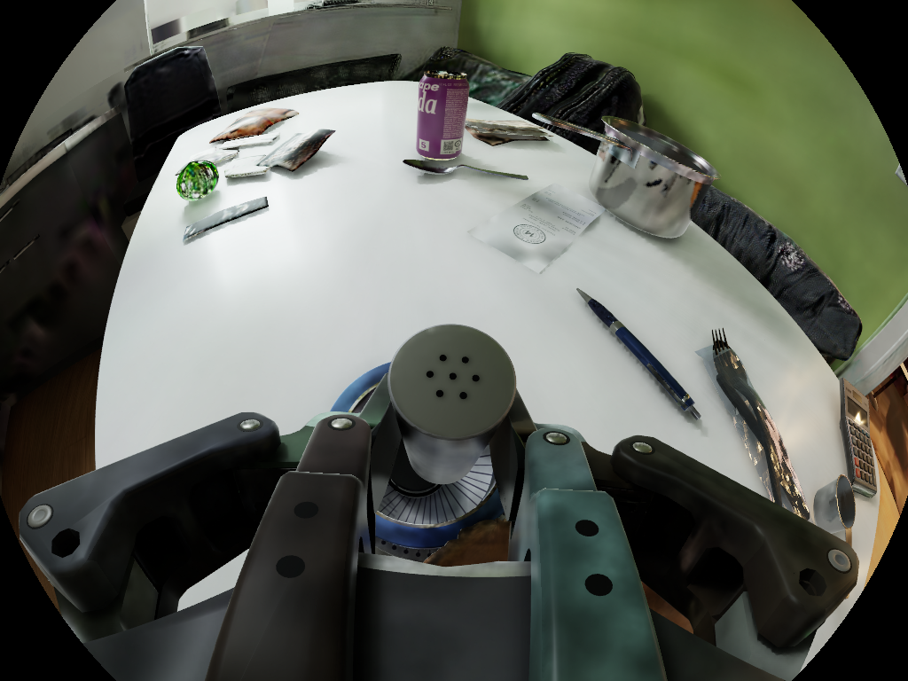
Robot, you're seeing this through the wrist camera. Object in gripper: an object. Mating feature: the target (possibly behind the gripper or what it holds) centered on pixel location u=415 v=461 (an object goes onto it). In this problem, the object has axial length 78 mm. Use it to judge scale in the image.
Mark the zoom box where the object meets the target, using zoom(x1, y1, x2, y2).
zoom(280, 260, 520, 500)
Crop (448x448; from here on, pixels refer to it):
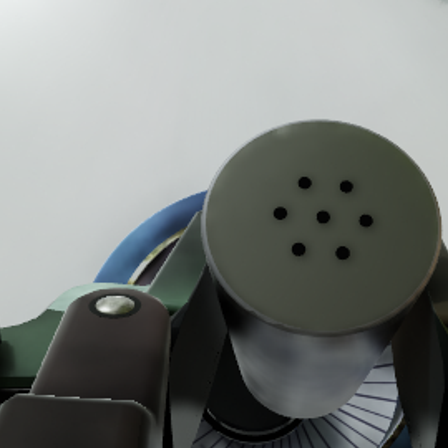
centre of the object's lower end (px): [303, 355]
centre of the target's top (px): [253, 376]
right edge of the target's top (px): [311, 380]
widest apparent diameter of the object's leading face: 129 px
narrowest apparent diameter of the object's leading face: 122 px
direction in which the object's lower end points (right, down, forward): [-0.07, 0.53, 0.84]
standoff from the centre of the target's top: 12.6 mm
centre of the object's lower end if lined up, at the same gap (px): [252, 362]
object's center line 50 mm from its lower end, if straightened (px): [319, 267]
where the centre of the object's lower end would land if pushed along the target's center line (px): [300, 370]
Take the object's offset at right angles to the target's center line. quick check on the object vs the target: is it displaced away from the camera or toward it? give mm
away from the camera, 2.7 mm
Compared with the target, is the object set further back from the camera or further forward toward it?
Further back
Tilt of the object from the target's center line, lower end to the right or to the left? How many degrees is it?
right, 1°
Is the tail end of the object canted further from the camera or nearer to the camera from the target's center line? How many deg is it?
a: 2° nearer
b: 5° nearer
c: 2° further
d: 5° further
b
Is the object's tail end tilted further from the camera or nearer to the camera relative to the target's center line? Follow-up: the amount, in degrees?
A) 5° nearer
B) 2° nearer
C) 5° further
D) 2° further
A
